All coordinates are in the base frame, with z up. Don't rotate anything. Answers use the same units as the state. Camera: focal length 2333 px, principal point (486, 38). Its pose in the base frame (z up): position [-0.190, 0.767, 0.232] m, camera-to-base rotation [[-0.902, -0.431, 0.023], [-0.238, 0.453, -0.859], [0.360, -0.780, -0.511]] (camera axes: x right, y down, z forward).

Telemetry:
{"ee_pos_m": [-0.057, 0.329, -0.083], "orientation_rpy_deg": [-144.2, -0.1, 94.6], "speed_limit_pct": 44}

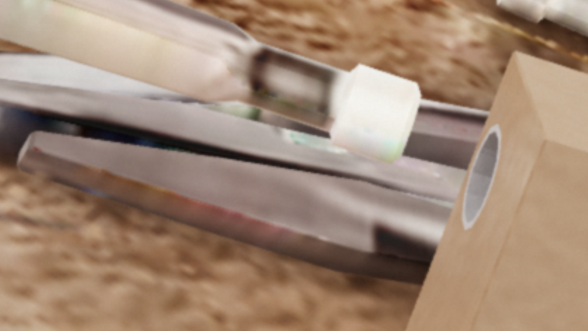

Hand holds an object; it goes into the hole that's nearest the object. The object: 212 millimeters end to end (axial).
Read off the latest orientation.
[-144.2, -0.1, 94.6]
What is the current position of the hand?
[-0.057, 0.329, -0.083]
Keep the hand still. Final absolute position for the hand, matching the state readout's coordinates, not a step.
[-0.057, 0.329, -0.083]
